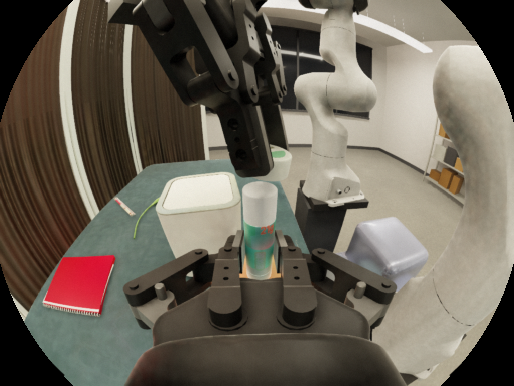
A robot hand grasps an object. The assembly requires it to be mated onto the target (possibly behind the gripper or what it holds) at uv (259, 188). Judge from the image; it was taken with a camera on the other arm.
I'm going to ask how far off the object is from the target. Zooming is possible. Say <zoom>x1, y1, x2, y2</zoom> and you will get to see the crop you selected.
<zoom>200, 150, 300, 250</zoom>
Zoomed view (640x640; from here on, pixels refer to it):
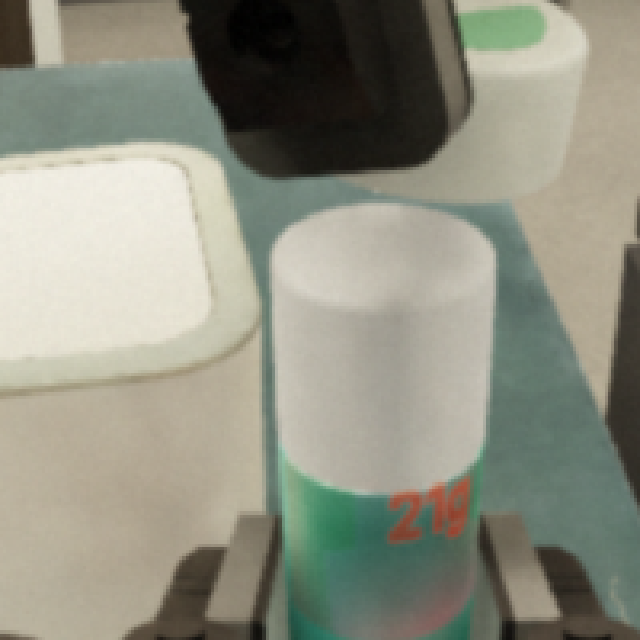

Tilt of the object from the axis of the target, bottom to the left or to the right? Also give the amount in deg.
Left, 9 degrees

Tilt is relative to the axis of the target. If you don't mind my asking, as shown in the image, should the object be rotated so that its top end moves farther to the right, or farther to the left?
Its top end should move 9° farther to the left.

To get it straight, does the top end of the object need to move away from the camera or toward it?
Away

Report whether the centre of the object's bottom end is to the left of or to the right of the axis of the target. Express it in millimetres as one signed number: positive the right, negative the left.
3
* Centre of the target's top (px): [383, 247]
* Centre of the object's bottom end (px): [415, 129]
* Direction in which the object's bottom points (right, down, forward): [-0.15, 0.83, 0.53]
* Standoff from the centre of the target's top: 12 mm
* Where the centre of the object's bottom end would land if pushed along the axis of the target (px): [413, 236]
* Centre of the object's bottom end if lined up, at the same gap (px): [383, 138]
